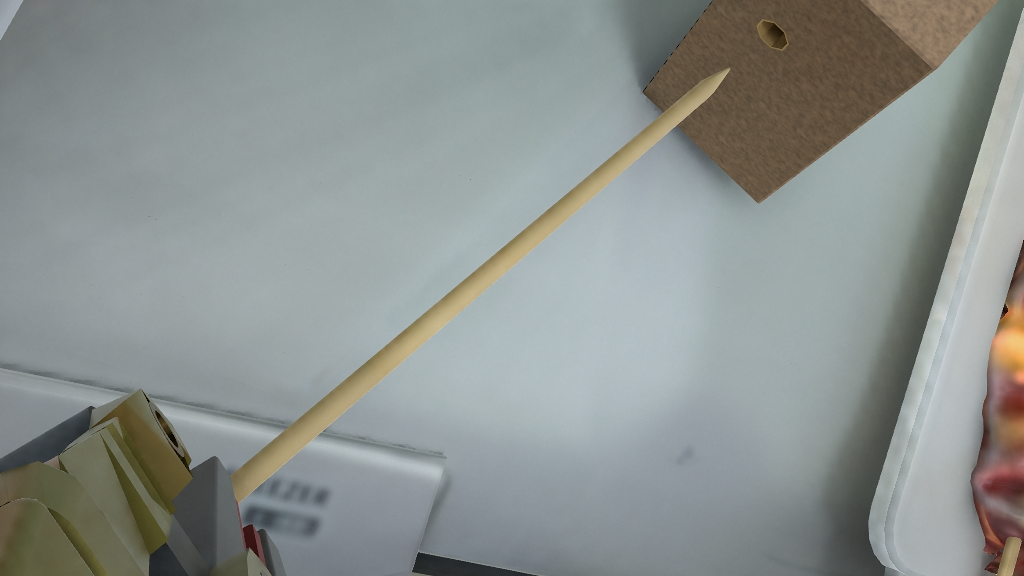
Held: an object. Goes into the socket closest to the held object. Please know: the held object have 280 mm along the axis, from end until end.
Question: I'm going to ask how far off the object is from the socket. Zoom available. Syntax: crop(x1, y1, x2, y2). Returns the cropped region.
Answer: crop(620, 0, 810, 190)
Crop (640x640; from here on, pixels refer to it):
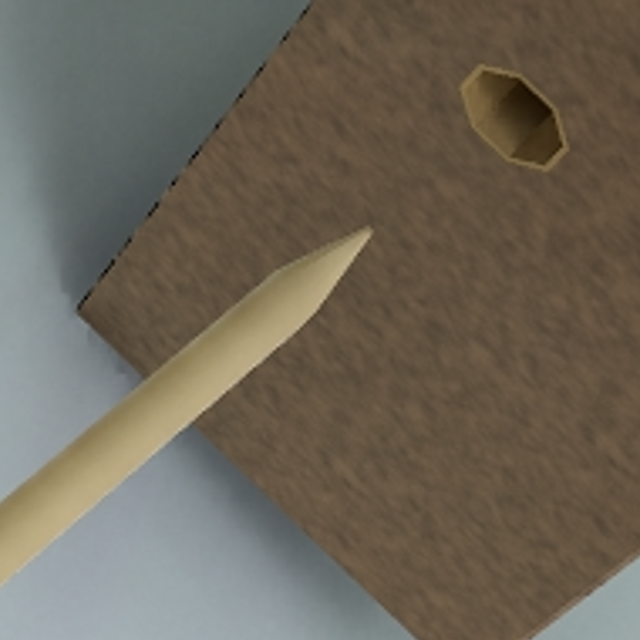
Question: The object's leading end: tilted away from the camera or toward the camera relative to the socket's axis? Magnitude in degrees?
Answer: Away, 22°
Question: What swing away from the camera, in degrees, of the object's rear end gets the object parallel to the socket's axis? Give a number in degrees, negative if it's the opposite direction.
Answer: 22
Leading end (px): (368, 230)
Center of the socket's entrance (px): (513, 118)
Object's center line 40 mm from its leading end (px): (88, 469)
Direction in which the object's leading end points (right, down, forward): [0.58, -0.51, 0.63]
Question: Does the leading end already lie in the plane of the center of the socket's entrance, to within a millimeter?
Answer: No
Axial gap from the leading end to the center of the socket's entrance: 15 mm
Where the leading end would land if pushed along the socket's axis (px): (493, 103)
